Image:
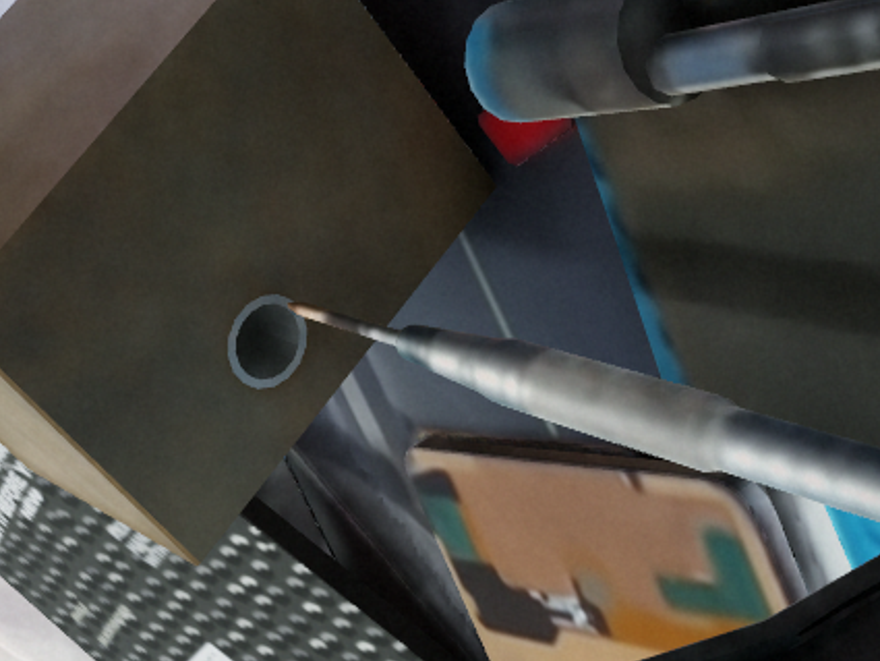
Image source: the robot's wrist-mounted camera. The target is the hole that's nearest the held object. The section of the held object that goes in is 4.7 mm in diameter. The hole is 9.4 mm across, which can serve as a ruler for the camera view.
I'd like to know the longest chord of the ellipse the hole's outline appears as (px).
78 px
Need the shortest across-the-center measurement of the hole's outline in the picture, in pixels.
61 px
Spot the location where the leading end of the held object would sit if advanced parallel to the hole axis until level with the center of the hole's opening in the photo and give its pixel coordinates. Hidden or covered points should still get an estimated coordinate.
[279, 301]
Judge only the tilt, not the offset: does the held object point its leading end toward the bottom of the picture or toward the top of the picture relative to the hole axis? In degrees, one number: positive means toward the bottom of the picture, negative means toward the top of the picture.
1
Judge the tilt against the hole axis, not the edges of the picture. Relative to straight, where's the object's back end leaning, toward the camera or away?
It's leaning toward the camera.
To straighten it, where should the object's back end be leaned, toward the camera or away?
It should be leaned away from the camera.
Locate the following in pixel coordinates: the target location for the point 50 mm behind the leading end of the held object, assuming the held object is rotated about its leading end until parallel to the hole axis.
[577, 402]
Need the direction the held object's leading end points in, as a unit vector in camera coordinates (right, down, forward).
[-0.52, -0.15, 0.84]
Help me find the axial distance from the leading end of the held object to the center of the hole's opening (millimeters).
2.0 mm
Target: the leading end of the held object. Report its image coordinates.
[288, 304]
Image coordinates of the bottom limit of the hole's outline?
[254, 378]
